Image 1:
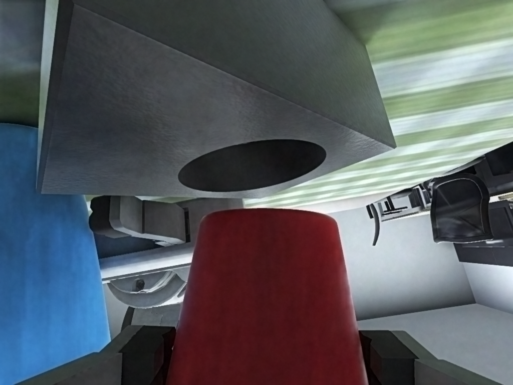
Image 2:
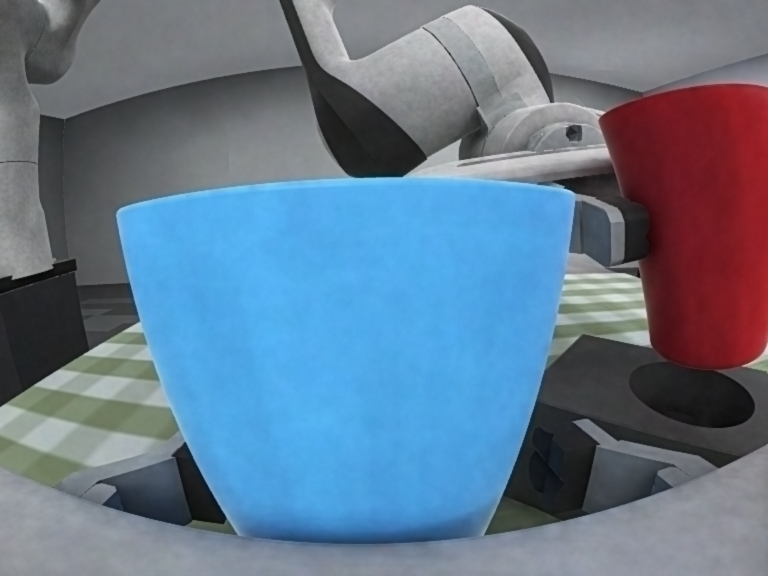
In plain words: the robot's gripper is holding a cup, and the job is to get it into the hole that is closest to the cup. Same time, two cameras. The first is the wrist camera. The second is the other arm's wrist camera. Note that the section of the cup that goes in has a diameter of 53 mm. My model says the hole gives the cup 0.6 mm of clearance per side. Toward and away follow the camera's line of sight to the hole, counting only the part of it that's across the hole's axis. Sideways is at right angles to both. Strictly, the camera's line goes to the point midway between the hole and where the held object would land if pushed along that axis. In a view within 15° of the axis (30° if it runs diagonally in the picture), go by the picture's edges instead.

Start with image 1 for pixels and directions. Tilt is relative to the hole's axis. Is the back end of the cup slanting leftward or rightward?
It slants leftward.
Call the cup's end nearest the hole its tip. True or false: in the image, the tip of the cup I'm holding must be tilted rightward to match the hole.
False
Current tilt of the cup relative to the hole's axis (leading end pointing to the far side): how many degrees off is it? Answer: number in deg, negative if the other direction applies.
2.6
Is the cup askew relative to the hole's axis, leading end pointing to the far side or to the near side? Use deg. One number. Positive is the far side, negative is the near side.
2.6
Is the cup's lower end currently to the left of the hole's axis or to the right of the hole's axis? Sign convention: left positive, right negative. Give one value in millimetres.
-2.4
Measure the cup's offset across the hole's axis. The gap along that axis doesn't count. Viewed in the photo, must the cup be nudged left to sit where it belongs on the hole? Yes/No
Yes
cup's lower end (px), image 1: (267, 219)
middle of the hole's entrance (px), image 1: (253, 172)
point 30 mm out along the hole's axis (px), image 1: (266, 253)
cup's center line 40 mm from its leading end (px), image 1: (266, 344)
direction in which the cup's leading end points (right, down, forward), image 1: [0.02, -0.97, 0.26]
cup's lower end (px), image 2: (708, 342)
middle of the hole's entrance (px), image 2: (692, 390)
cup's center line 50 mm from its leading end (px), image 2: (704, 201)
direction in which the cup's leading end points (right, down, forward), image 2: [0.21, 0.96, 0.17]
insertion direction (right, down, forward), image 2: [0.03, 0.98, 0.22]
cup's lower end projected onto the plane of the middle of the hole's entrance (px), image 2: (697, 389)
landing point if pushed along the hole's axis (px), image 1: (259, 171)
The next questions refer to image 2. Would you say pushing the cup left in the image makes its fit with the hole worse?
No
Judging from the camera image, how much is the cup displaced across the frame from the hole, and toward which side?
1.6 mm toward the right
